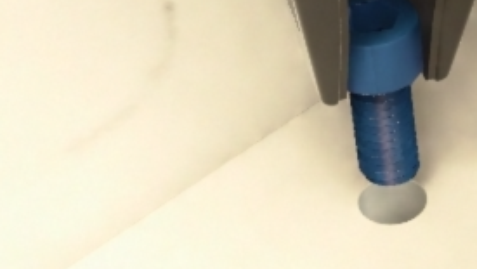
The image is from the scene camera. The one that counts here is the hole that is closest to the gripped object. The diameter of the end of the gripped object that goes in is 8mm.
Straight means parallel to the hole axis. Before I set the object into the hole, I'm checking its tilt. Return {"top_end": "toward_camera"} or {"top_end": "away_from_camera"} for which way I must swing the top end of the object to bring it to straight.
{"top_end": "toward_camera"}
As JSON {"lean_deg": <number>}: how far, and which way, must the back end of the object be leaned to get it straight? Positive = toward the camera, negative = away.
{"lean_deg": 3.7}
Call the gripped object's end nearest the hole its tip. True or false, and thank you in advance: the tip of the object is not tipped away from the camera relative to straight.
True
